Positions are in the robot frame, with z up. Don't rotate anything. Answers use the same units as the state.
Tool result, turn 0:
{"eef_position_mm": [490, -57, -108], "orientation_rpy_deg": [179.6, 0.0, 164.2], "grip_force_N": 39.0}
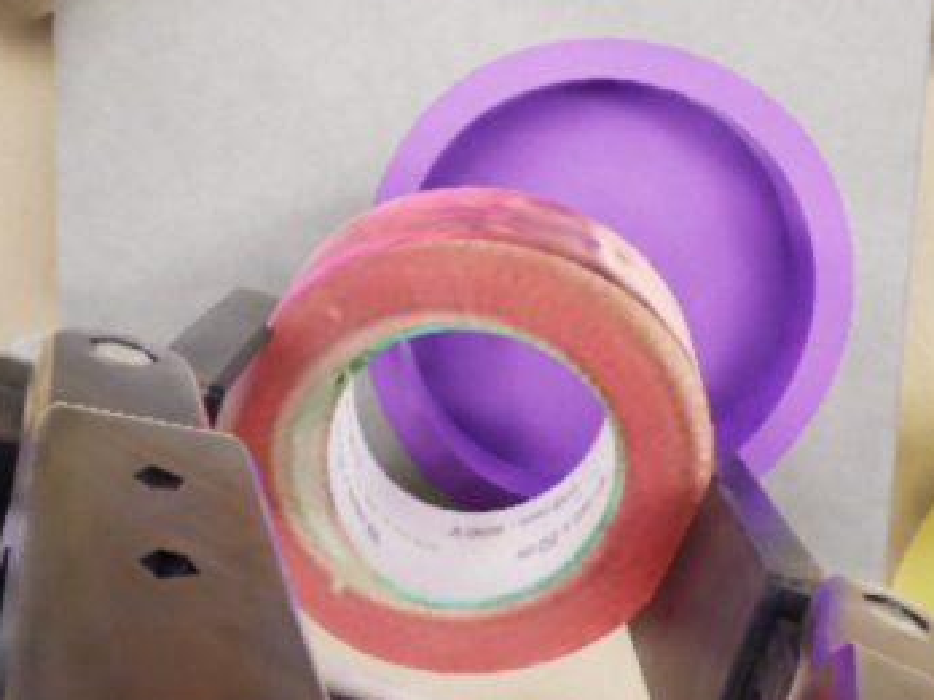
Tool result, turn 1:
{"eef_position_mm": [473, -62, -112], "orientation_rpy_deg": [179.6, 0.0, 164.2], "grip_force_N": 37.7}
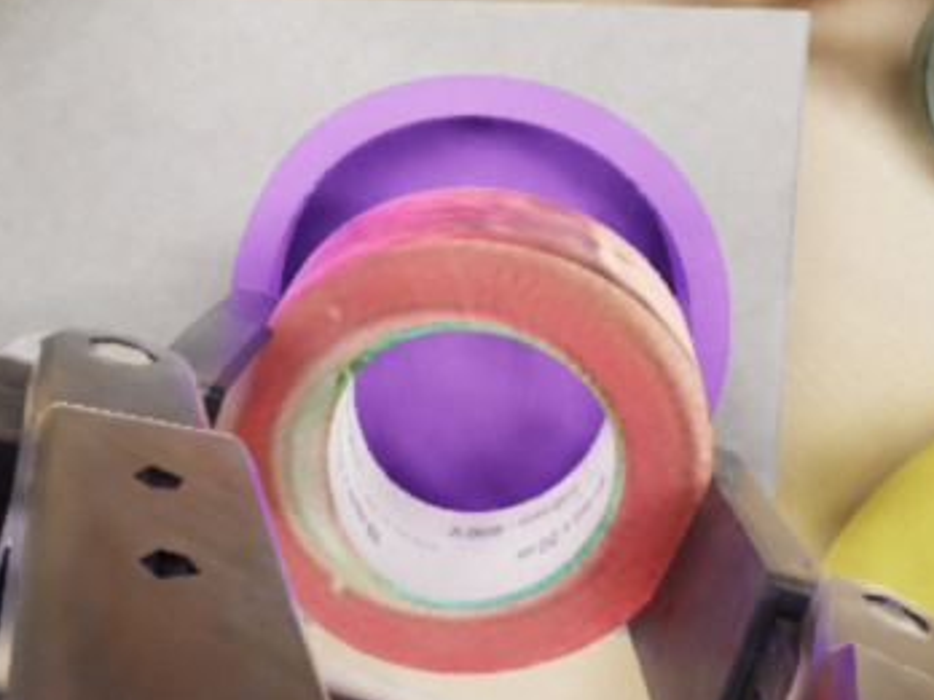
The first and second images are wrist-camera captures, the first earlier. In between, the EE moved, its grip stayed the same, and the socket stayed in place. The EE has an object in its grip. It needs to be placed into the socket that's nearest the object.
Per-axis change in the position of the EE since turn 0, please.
[-17, -5, -4]
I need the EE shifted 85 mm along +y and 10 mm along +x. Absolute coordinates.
[483, 23, -112]
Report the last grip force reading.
37.7 N
